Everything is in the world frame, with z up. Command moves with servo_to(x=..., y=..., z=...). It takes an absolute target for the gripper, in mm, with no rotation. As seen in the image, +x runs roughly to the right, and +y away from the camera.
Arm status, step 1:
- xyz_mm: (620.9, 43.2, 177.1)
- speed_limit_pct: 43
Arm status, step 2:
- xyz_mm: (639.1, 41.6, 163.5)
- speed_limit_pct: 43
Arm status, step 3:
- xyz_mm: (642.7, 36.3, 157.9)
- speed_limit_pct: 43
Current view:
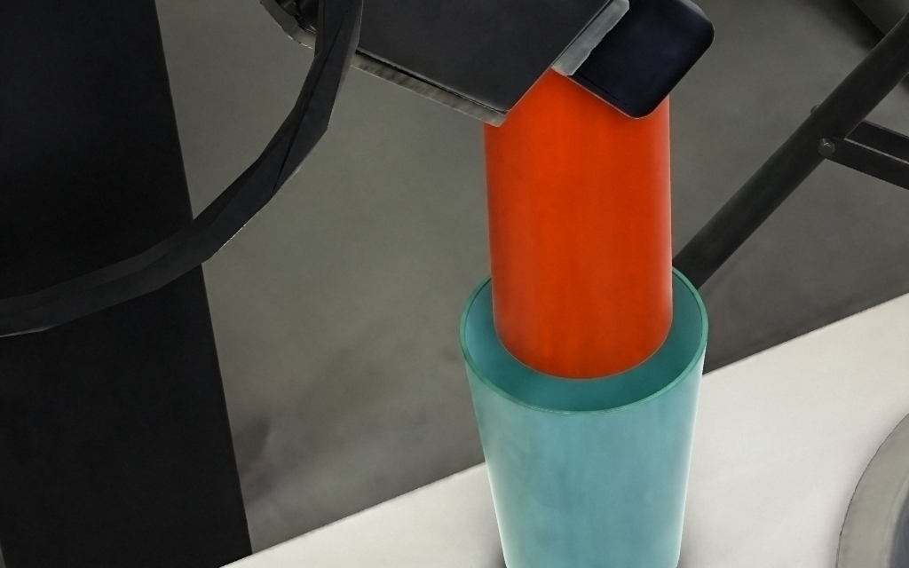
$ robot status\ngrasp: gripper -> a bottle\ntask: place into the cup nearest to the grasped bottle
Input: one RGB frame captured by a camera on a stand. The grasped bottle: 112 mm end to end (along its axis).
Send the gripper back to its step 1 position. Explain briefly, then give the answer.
Now at (642.7, 36.3, 157.9)
Move by (-21.8, 6.9, 19.2)
x: 642.7 - 21.8 = 620.9
y: 36.3 + 6.9 = 43.2
z: 157.9 + 19.2 = 177.1
Answer: servo_to(x=620.9, y=43.2, z=177.1)

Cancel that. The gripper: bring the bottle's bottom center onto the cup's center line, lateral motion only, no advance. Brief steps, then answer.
Now at (642.7, 36.3, 157.9)
Move by (0.1, -0.2, 0.0)
x: 642.7 + 0.1 = 642.8
y: 36.3 - 0.2 = 36.1
z: 157.9 + 0.0 = 157.9
Answer: servo_to(x=642.8, y=36.1, z=157.9)

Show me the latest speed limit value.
43%

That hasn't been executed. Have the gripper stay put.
servo_to(x=642.7, y=36.3, z=157.9)
